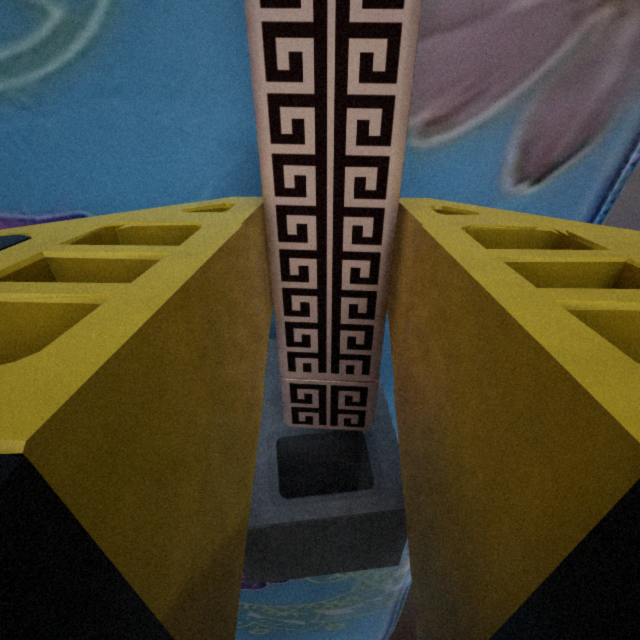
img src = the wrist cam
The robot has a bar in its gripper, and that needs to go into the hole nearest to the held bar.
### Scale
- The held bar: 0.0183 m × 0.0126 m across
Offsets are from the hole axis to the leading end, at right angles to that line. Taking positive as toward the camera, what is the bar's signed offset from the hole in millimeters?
-2 mm
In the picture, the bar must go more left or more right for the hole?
More left
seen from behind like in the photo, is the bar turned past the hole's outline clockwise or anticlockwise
clockwise
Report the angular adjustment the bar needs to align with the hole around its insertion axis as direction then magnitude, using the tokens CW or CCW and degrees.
CCW 11
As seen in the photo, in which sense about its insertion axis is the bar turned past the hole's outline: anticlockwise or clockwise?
clockwise
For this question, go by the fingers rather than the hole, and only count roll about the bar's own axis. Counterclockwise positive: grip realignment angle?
+3°
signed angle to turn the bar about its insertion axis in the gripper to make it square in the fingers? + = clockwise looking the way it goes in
-3°
